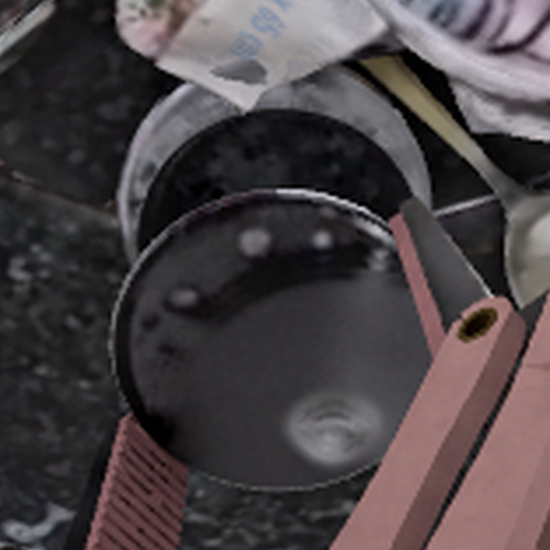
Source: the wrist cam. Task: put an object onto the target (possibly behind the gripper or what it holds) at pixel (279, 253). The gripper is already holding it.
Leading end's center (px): (279, 348)
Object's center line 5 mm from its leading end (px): (280, 360)
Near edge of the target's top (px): (278, 113)
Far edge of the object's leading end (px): (279, 481)
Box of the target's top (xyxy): [137, 116, 422, 376]
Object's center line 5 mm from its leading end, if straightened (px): (279, 360)
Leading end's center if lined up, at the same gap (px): (280, 321)
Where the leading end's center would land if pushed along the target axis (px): (279, 277)
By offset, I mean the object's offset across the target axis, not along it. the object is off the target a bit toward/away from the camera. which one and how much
away, 6.3 mm
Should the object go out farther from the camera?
No
